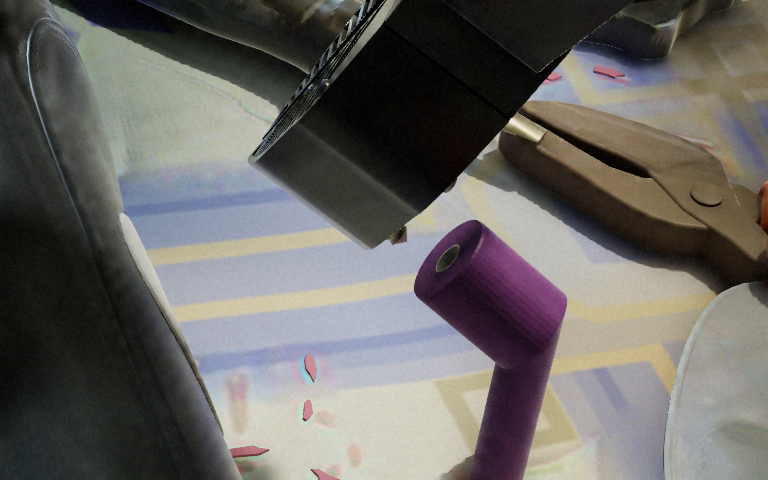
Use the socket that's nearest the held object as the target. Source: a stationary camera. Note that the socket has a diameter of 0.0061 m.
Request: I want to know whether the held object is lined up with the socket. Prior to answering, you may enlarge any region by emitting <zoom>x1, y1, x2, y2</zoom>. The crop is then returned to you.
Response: <zoom>370, 200, 470, 300</zoom>
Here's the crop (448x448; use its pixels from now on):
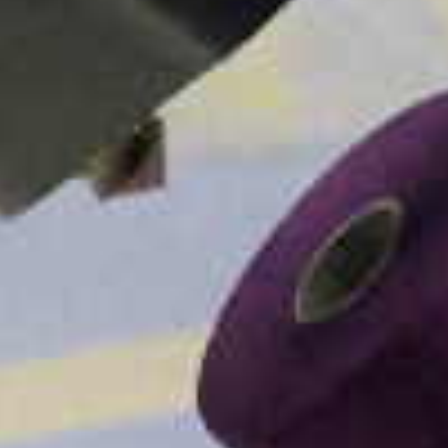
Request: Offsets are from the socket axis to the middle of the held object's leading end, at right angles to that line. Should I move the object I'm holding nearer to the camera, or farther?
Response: I should move it nearer.
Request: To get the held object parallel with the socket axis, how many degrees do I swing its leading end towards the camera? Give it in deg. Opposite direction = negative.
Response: -7
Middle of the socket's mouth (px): (348, 261)
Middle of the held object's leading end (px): (166, 187)
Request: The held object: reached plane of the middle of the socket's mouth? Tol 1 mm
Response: No
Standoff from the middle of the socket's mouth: 0.0081 m
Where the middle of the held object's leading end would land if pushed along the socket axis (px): (300, 299)
